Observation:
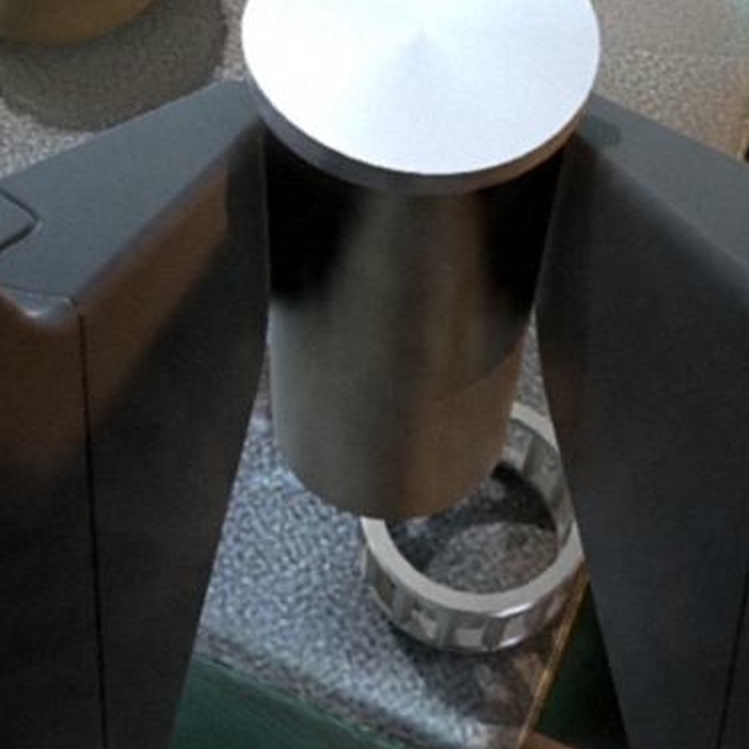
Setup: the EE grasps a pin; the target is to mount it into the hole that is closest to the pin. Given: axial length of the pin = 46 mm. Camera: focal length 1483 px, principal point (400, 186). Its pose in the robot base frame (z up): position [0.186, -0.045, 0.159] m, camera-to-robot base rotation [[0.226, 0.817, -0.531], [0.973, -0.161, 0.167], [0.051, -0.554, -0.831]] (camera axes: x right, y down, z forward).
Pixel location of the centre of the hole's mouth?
(477, 498)

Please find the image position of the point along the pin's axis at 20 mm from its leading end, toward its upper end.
(401, 278)

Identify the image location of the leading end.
(390, 416)

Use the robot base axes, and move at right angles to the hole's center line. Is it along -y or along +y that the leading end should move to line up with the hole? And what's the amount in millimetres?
+y, 11.5 mm

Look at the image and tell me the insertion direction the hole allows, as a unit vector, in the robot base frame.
[0.00, 0.00, -1.00]

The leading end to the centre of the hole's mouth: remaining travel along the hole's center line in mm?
31.5 mm

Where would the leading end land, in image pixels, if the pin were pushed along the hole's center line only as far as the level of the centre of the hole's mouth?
(376, 547)

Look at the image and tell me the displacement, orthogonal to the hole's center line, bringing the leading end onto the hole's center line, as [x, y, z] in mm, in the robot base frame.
[-3.0, 11.5, 0.0]

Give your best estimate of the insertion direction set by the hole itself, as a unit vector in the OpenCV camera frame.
[-0.05, 0.55, 0.83]

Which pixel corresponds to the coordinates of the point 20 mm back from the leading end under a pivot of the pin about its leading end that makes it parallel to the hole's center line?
(402, 299)

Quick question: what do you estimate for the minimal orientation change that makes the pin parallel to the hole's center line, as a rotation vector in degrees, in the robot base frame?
[1, 5, 0]

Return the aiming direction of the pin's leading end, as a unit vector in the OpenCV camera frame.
[-0.05, 0.63, 0.78]

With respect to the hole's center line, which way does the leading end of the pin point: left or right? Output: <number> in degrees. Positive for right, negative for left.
1.2

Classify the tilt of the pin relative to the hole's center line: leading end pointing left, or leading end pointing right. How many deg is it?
right, 1.2°

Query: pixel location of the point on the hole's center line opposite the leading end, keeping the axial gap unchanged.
(512, 360)

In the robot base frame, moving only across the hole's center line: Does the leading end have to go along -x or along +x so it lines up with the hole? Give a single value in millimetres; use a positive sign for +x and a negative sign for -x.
-3.0

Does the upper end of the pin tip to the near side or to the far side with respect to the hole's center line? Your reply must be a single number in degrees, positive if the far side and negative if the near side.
5.3

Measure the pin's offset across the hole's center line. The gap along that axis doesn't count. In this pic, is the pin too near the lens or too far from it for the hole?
Too near

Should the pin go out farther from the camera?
Yes
